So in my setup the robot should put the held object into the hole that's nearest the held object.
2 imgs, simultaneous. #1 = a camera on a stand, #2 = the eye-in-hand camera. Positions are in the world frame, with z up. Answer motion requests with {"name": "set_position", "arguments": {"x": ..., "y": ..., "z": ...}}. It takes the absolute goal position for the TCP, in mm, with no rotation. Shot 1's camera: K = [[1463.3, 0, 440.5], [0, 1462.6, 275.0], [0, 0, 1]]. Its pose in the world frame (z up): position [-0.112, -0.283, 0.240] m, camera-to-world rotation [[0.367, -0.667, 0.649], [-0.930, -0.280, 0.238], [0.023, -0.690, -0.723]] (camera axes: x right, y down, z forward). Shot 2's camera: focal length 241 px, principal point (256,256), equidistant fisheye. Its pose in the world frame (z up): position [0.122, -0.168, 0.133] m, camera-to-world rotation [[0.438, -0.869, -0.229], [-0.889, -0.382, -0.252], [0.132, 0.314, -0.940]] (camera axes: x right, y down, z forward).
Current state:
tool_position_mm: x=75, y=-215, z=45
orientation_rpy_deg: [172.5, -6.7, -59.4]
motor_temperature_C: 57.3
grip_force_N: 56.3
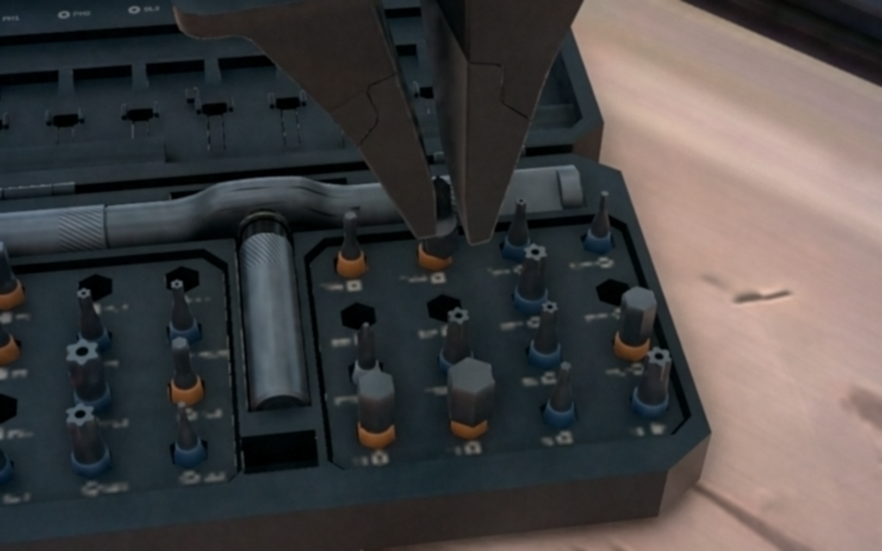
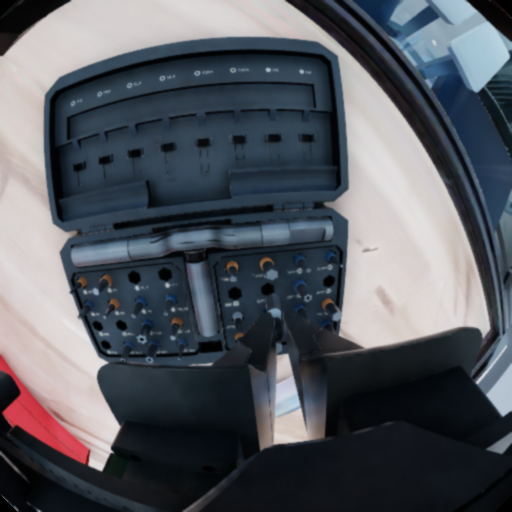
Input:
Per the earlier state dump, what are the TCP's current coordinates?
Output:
x=75, y=-215, z=45

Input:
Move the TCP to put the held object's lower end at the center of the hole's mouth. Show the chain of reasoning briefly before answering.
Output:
Now at x=75, y=-215, z=45
Move by x=-2, y=-2, z=-15
x: 75 - 2 = 73
y: -215 - 2 = -217
z: 45 - 15 = 30
Answer: {"name": "set_position", "arguments": {"x": 73, "y": -217, "z": 30}}
